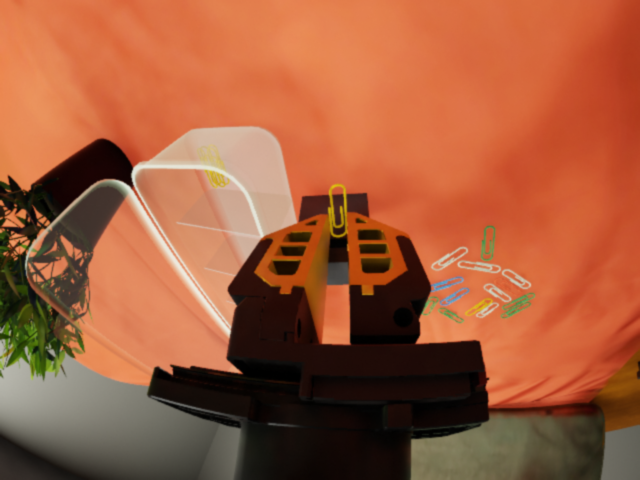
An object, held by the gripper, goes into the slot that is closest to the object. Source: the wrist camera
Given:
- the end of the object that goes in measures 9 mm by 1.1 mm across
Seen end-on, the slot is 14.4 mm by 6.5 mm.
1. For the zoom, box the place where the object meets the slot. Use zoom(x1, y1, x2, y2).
zoom(300, 160, 400, 260)
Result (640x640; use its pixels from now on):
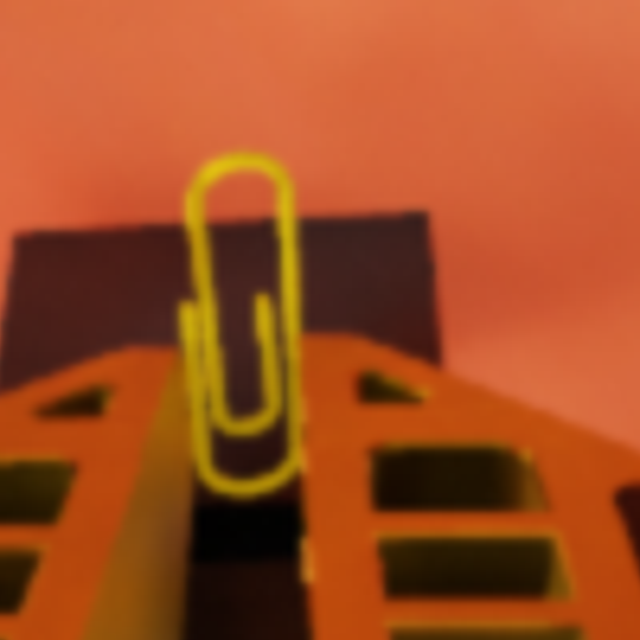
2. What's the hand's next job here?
Turn the object 12.1° clockwise, as seen from its tail end. Then push it straight in.
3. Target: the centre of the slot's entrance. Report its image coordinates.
(256, 531)
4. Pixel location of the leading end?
(254, 492)
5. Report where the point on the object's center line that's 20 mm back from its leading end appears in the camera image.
(238, 313)
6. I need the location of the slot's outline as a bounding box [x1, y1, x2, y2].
[169, 499, 343, 564]
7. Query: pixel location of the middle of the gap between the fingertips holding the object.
(249, 406)
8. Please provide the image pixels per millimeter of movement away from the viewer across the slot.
8.9
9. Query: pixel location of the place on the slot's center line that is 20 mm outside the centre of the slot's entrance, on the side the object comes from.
(239, 357)
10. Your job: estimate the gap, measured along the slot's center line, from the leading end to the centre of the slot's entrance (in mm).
4.0
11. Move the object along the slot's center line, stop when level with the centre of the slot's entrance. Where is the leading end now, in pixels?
(257, 524)
